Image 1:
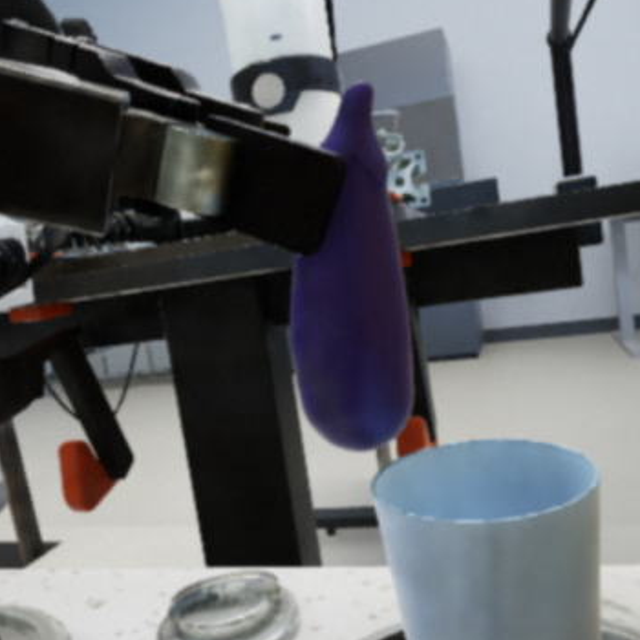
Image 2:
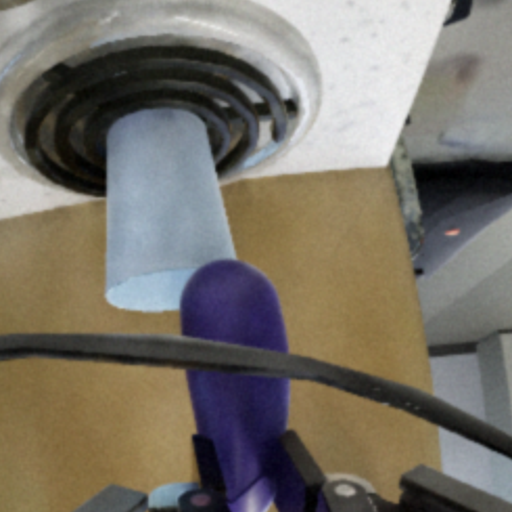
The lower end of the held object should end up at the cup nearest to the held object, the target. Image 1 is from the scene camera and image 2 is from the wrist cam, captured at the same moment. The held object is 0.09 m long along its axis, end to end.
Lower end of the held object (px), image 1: [363, 448]
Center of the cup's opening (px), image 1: [479, 473]
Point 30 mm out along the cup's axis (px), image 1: [463, 339]
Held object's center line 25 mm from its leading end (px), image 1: [357, 354]
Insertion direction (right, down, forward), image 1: [0.15, 0.98, 0.11]
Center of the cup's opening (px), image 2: [174, 291]
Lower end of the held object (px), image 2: [222, 260]
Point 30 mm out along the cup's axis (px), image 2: [182, 375]
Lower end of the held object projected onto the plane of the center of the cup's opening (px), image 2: [222, 256]
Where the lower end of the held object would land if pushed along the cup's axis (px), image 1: [363, 452]
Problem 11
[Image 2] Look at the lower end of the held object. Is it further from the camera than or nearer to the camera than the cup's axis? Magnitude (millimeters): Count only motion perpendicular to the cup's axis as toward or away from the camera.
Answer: 30.7 mm nearer
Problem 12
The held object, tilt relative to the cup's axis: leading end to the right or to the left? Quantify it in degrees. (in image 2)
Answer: 0°
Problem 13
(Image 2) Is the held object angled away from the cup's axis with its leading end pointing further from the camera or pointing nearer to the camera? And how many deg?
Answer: 5° nearer
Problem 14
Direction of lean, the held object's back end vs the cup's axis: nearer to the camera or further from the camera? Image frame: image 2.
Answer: Further
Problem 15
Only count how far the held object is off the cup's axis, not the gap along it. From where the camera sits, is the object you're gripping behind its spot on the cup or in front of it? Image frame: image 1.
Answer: Behind
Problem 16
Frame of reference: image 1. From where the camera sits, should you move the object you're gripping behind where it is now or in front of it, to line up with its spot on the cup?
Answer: In front
